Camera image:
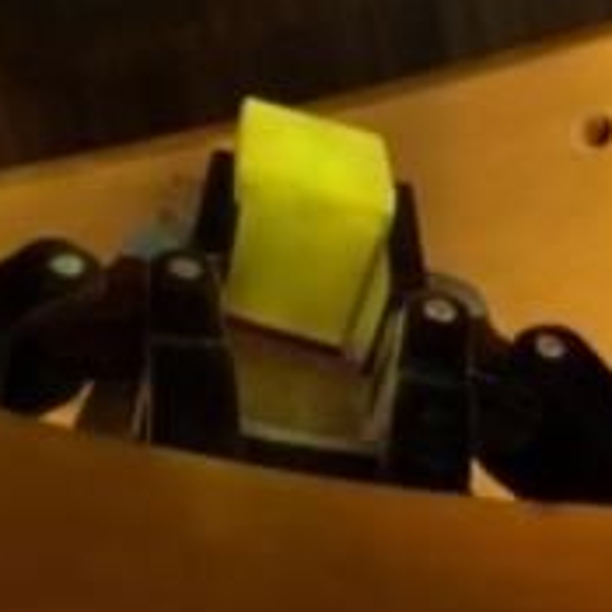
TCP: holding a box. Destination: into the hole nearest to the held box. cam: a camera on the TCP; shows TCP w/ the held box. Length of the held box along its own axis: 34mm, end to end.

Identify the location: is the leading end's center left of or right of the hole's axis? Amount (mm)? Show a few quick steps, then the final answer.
Leading end at (278, 285), hole at (292, 297)
Gap along the axis ≈ 5.3 mm
Pushed straight in, it lands at (272, 303)
Its miss has a component of 16.7 px left
Scale that way ≈ 4.75 px/mm
Offset = 16.7 / 4.75 = 3.5 mm
Answer: 3.5 mm left
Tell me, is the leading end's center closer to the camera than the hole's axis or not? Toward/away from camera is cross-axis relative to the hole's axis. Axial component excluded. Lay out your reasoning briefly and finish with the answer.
Leading end at (278, 285), hole at (292, 297)
Gap along the axis ≈ 5.3 mm
Pushed straight in, it lands at (272, 303)
Its miss has a component of 11.3 px closer to the camera
Scale that way ≈ 3.07 px/mm
Offset = 11.3 / 3.07 = 3.7 mm
Answer: yes
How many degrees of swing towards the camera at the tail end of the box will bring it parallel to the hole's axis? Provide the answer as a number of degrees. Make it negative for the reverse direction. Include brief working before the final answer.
If it were straight, the box would be seen about 49° from end-on
It's seen about 49° from end-on
Its tail end leans 49 - 49 = 0°
Answer: 0
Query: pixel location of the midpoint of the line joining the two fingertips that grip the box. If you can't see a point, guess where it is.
(302, 202)
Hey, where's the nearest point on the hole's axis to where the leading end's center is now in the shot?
(297, 279)
